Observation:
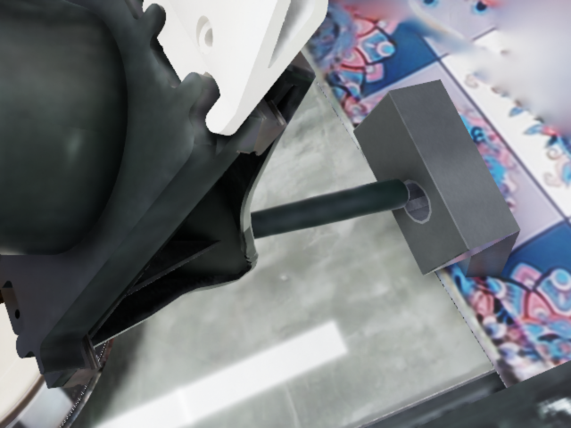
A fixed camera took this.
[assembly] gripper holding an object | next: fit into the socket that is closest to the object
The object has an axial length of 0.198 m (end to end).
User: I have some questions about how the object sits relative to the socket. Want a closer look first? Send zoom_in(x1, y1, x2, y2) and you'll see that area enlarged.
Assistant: zoom_in(310, 120, 450, 260)
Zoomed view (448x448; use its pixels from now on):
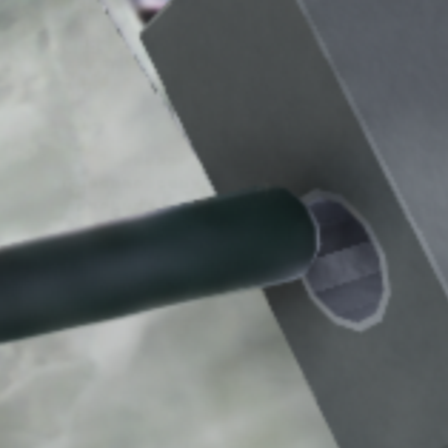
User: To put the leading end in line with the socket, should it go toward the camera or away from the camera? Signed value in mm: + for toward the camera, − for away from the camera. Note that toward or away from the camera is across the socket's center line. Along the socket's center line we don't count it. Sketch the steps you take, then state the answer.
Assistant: Leading end at (298,227), socket at (338,260)
Gap along the axis ≈ 1.9 mm
Pushed straight in, it lands at (309,224)
Its miss has a component of 15.6 px away from the camera
Scale that way ≈ 4.78 px/mm
Offset = 15.6 / 4.78 = 3.3 mm
Answer: 3.3
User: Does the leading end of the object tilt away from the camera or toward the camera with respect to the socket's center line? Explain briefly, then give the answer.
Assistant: If it were straight, the object would be seen about 52° from end-on
It's seen about 45° from end-on
Its tail end leans 52 - 45 = 7° toward the camera, so its leading end points away from the camera
Answer: away
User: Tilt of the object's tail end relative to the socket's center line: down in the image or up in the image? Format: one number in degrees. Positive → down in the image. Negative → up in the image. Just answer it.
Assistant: -4
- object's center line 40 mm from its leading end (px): (64,279)
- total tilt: 8 deg
